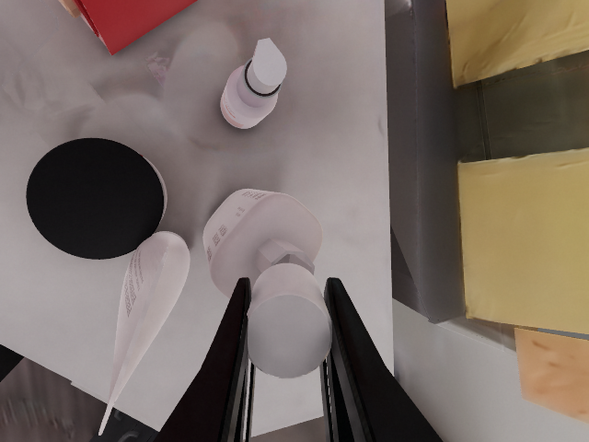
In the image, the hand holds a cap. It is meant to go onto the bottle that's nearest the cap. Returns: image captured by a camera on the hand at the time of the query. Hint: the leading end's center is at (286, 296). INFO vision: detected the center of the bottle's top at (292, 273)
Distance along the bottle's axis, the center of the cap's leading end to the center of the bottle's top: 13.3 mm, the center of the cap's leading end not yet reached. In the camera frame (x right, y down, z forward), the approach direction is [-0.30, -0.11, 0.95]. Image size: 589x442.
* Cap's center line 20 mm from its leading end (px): (287, 315)
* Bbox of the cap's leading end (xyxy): [252, 263, 320, 330]
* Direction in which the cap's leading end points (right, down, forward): [-0.03, -0.07, 1.00]
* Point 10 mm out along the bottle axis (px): (299, 280)
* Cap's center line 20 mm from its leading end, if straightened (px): (303, 317)
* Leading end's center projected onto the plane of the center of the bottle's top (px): (277, 286)
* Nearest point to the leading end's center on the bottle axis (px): (302, 283)

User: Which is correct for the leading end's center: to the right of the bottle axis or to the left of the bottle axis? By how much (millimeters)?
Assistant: 6 mm left

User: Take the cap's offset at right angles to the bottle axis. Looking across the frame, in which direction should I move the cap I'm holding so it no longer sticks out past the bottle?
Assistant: To the right.

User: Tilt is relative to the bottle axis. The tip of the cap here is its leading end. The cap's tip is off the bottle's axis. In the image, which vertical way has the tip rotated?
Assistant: Down

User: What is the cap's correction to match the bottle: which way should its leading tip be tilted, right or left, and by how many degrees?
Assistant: Left, 15 degrees

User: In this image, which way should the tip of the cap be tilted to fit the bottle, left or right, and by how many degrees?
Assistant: Left, 15 degrees

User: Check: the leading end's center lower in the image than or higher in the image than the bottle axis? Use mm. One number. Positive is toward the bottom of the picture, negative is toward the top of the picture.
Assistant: +5

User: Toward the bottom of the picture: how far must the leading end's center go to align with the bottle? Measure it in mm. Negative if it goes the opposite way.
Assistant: -5
